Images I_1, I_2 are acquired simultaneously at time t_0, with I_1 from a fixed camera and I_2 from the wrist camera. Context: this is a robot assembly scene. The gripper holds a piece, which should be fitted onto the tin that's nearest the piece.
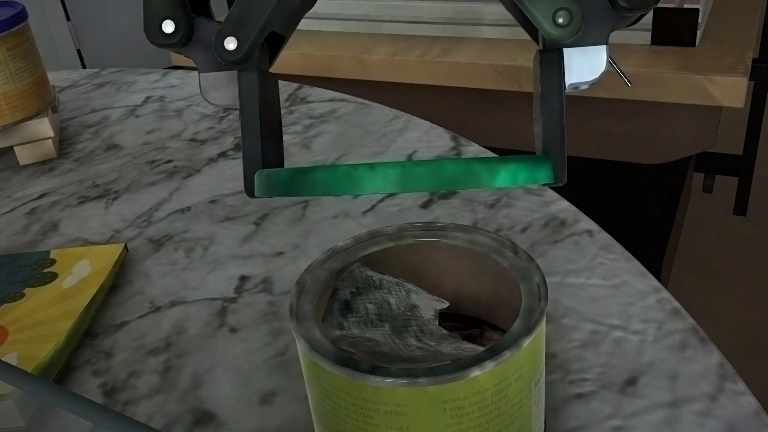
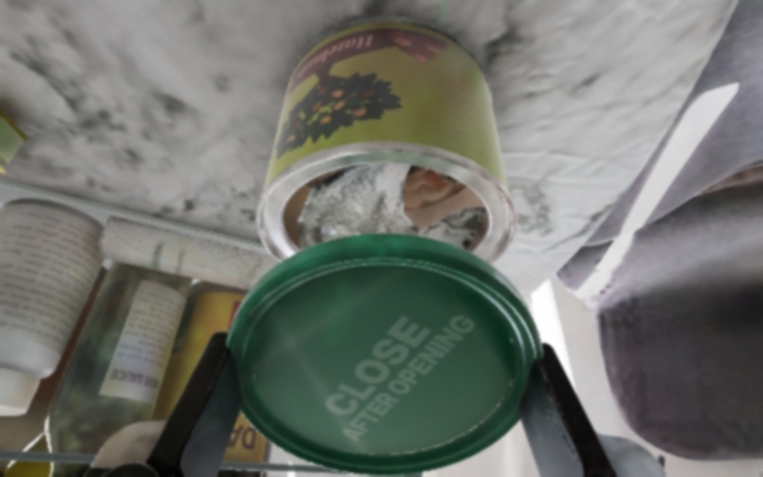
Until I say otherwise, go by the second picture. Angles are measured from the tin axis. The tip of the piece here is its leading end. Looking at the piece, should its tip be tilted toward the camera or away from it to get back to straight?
toward
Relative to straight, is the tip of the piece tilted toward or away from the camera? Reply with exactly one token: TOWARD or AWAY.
AWAY
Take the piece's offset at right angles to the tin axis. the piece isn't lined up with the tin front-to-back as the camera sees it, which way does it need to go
forward, toward the camera
